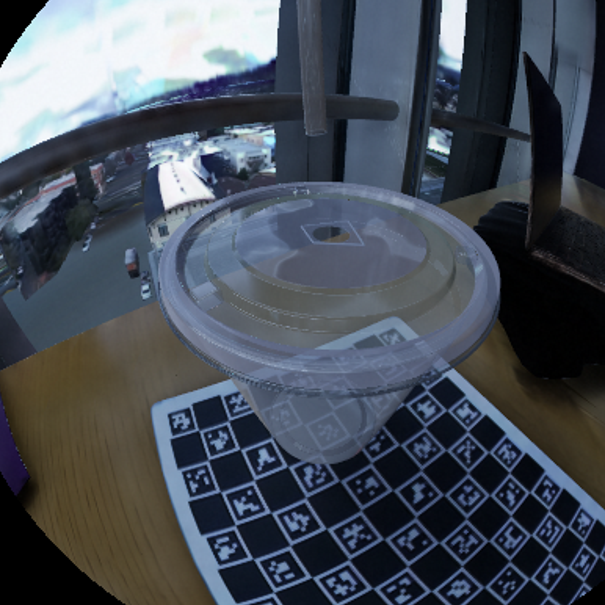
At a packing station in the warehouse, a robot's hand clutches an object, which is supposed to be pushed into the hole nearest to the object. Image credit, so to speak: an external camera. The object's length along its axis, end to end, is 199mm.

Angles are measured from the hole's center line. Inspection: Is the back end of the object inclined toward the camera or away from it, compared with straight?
The back end is inclined 8.4° toward the camera.
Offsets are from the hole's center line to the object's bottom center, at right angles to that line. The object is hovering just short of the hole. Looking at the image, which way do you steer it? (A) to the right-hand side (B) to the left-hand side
A
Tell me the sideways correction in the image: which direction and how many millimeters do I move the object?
Right, 6.6 mm
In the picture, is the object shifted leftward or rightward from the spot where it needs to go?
It's shifted leftward.
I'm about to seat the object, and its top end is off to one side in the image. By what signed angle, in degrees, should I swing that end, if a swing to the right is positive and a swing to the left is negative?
5.0°
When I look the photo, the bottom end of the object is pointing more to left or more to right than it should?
right
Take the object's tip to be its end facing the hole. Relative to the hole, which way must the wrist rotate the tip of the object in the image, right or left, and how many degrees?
Left, 5.0 degrees
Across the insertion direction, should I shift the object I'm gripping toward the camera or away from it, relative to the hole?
I should shift it toward the camera.
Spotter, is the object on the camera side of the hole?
No
